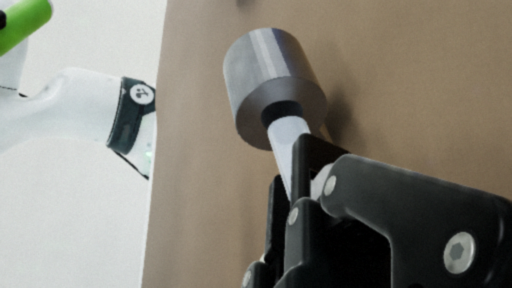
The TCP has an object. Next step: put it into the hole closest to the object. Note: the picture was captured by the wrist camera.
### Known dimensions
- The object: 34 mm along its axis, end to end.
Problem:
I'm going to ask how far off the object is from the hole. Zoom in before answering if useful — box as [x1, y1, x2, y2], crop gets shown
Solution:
[240, 70, 340, 170]
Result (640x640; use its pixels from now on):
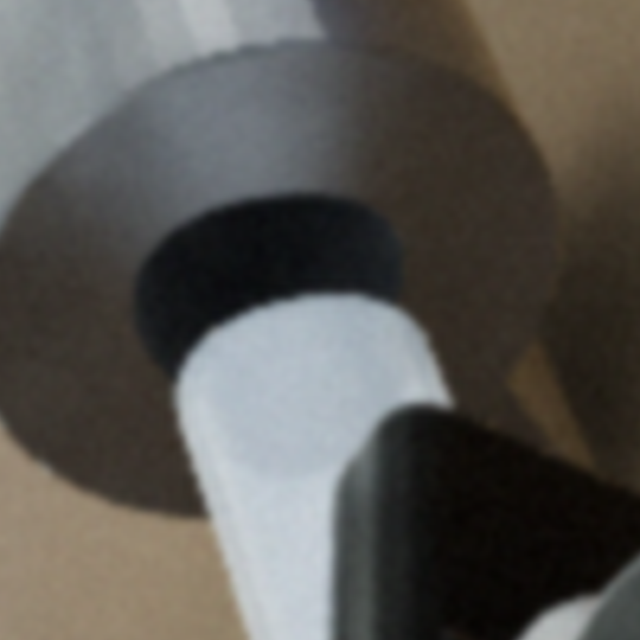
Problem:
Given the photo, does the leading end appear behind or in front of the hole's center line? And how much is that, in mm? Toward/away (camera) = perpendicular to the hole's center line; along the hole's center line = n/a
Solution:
3.1 mm in front
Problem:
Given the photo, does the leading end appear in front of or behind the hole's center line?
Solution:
in front
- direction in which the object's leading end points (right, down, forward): [-0.17, -0.65, 0.74]
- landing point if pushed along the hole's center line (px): (258, 265)
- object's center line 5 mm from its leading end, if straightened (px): (321, 446)
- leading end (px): (302, 392)
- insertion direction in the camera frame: [-0.18, -0.67, 0.72]
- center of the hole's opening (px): (269, 300)
